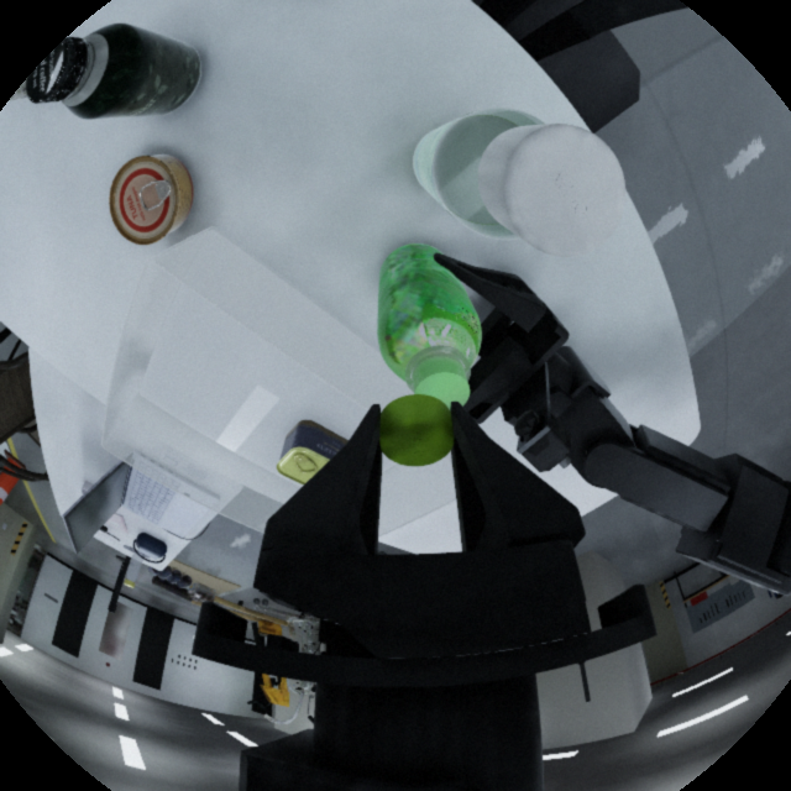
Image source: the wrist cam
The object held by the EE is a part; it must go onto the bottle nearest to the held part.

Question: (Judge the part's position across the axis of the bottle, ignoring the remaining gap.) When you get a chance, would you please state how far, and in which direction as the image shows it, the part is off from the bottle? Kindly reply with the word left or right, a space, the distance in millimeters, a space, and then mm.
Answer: left 13 mm

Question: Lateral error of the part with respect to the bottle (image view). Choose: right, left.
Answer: Left
